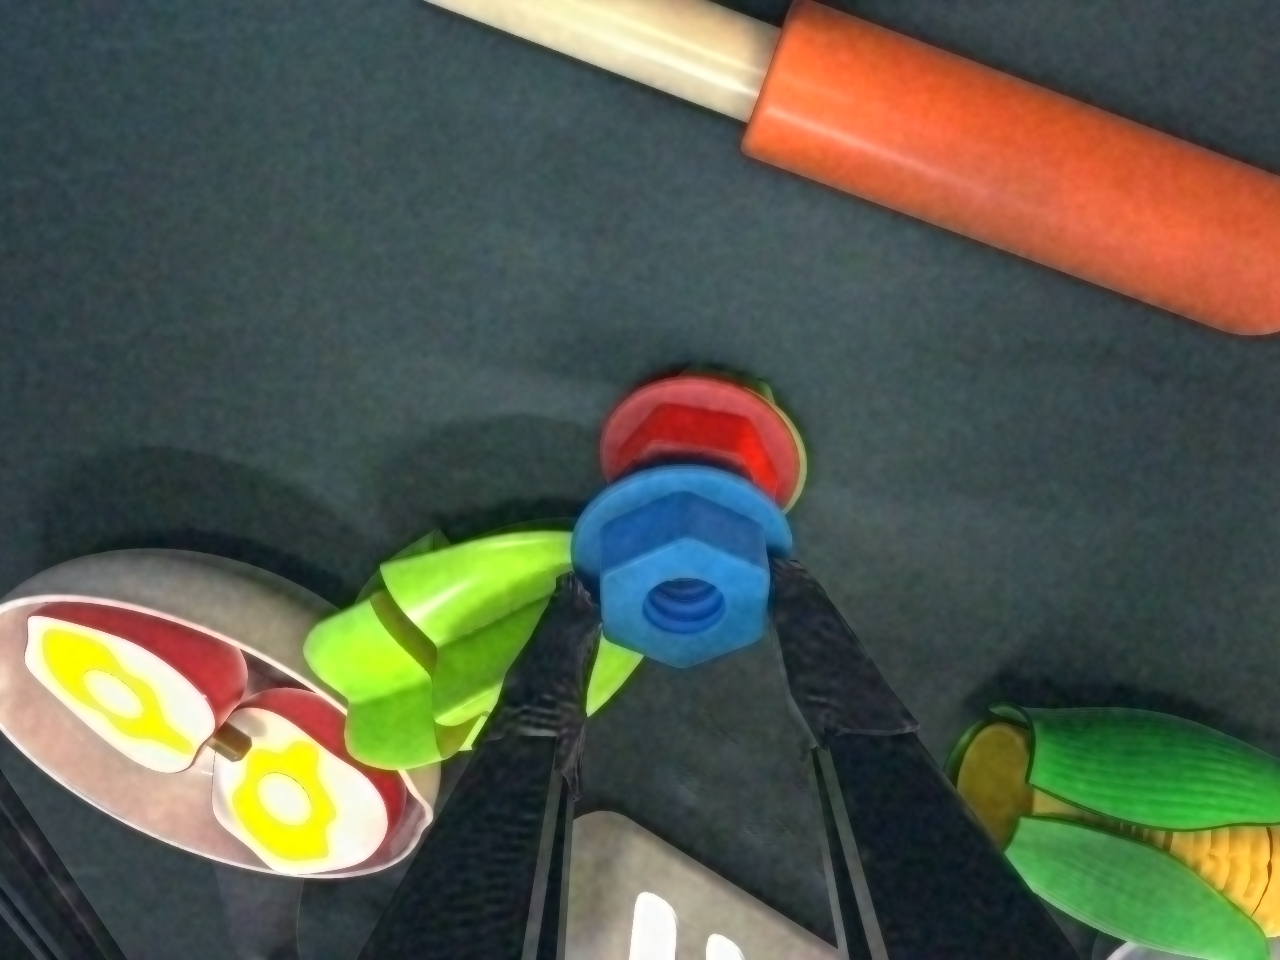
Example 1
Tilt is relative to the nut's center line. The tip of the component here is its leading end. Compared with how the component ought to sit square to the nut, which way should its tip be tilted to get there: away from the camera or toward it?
Toward it

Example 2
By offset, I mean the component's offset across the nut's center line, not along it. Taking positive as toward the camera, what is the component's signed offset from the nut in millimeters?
-2.6 mm

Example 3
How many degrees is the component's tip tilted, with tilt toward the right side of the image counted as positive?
-11°

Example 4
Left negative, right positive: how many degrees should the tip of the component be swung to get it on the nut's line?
11°

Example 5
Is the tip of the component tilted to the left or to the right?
The tip is tilted to the left.
